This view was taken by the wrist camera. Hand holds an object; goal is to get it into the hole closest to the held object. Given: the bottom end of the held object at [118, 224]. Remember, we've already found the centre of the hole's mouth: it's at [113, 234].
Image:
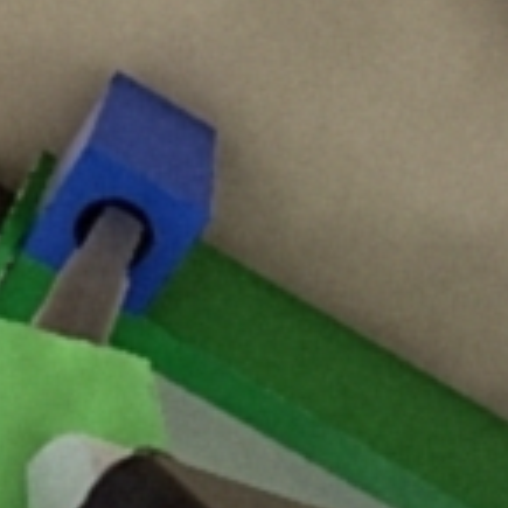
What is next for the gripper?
Swing the object's back end 4° to the right, pivoting on its leading end. Move the object 3.2 mm further from the camera. Then guide it straight in.

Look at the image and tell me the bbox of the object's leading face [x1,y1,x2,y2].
[94, 201, 143, 247]

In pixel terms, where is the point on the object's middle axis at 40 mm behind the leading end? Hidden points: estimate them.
[71, 328]

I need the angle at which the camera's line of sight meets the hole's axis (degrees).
27°

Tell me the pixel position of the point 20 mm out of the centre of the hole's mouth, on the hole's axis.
[100, 284]

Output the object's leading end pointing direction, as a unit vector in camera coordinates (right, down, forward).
[0.22, -0.36, 0.91]

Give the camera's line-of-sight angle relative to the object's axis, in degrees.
26°

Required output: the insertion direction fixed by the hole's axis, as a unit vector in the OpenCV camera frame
[0.15, -0.39, 0.91]

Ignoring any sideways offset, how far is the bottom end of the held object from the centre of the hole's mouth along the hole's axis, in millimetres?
1.5 mm

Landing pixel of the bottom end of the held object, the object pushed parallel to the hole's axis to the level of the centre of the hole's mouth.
[119, 221]
